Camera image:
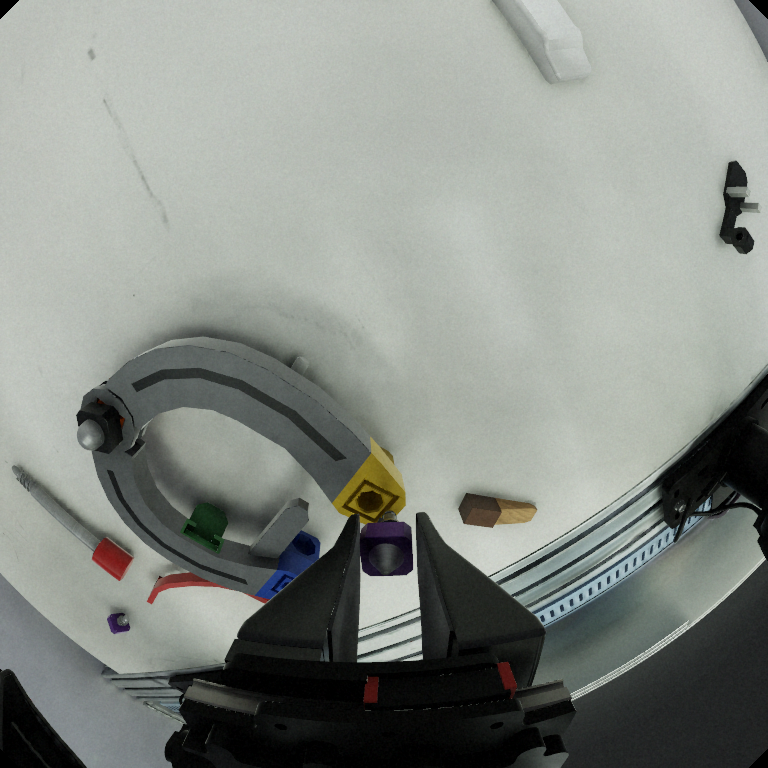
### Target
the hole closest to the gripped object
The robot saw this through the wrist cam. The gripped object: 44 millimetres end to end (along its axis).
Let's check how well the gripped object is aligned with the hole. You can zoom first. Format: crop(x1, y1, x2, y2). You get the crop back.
crop(340, 470, 440, 570)
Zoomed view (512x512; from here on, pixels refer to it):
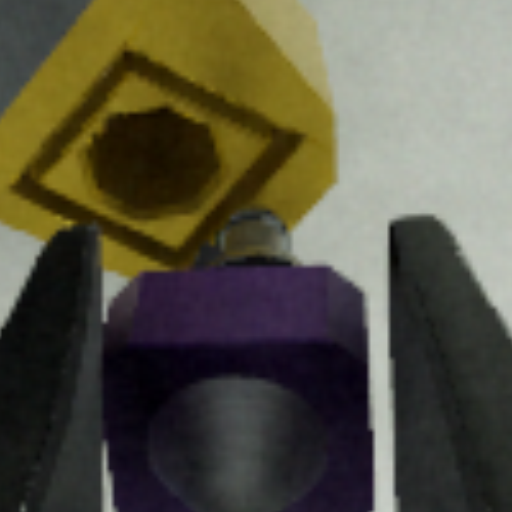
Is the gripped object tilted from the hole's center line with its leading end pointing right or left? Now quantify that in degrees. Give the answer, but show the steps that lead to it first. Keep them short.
Leading end at [253, 226]
30 mm back along its center line: [240, 416]
If it were straight, that would be at [285, 457]
The difference has a component of 41.2 px left
At about 12.37 px/mm, that's 41.2 / 12.37 = 3.3 mm
Its tail end leans asin(3.3 / 30) = 6° that way, so its leading end points right
Final answer: right, 6°
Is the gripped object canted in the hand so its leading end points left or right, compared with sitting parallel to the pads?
right
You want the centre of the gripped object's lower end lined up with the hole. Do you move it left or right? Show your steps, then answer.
Leading end at [253, 226], hole at [153, 165]
Gap along the axis ≈ 2.2 mm
Pushed straight in, it lands at [252, 212]
Its miss has a component of 93.0 px right
Scale that way ≈ 10.63 px/mm
Offset = 93.0 / 10.63 = 8.7 mm
Final answer: left
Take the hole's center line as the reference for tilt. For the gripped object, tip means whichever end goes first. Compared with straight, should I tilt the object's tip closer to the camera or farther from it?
Closer to the camera.
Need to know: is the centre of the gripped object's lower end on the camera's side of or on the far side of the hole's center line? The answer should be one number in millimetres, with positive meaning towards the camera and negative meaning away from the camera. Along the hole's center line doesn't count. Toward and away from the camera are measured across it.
-7.0
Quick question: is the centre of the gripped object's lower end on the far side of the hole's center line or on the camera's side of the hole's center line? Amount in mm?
far side, 7.0 mm
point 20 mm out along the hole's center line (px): [163, 309]
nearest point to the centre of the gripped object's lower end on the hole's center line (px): [154, 179]
